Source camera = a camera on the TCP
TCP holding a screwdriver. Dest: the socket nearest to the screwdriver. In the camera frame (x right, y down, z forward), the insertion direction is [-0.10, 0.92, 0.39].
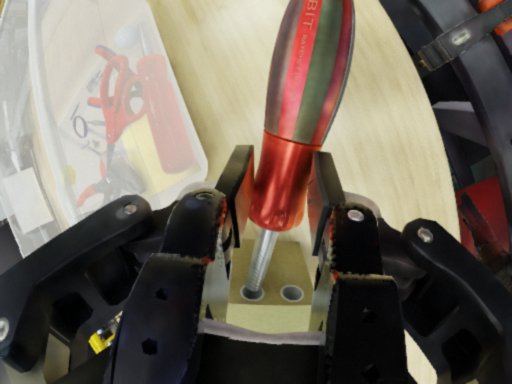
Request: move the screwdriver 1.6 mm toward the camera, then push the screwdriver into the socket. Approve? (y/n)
No. Swing the screwdriver's back end 6° left and 3° away from the camera, pivoting on its leading end. Then make that move, and guide it straight in.
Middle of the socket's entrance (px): (252, 292)
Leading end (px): (253, 285)
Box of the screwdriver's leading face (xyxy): [244, 279, 261, 291]
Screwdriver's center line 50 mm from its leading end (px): (271, 217)
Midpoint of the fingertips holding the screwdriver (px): (283, 167)
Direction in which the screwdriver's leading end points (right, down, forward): [-0.19, 0.88, 0.43]
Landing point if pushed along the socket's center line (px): (252, 290)
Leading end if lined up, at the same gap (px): (252, 287)
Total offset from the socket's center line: 1.6 mm
